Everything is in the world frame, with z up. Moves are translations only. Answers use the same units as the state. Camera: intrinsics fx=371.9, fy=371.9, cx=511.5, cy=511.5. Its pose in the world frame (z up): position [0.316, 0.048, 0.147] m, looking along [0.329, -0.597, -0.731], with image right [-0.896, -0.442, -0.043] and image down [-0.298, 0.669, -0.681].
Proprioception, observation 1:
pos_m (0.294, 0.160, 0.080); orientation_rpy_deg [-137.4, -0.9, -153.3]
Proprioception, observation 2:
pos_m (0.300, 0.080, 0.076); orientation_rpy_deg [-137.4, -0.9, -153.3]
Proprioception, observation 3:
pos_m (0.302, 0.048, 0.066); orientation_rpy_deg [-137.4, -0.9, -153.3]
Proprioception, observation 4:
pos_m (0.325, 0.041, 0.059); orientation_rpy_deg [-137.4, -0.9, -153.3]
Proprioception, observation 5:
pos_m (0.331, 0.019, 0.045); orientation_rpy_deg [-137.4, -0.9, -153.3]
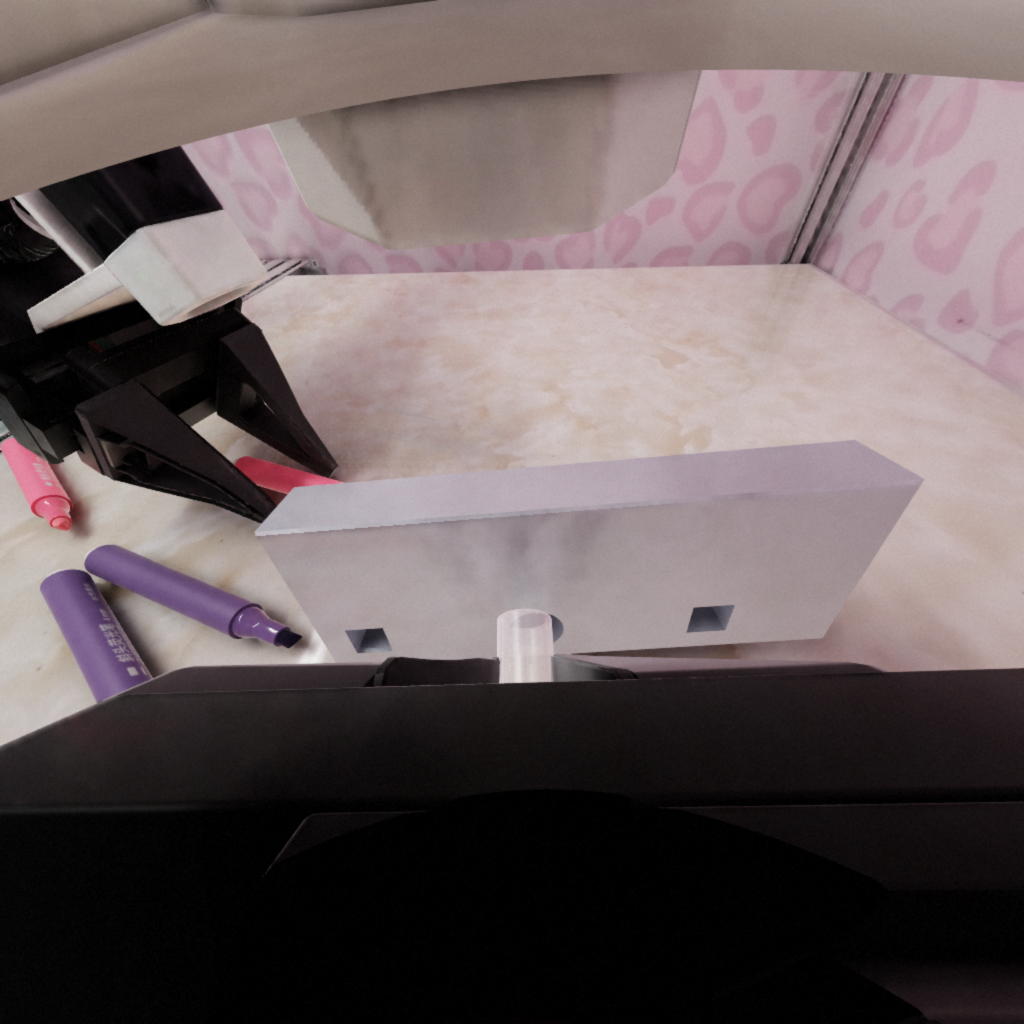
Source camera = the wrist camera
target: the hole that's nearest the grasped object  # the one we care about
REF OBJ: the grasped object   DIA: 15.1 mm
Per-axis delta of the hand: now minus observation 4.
(0.006, -0.022, -0.014)

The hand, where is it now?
(0.331, 0.019, 0.045)
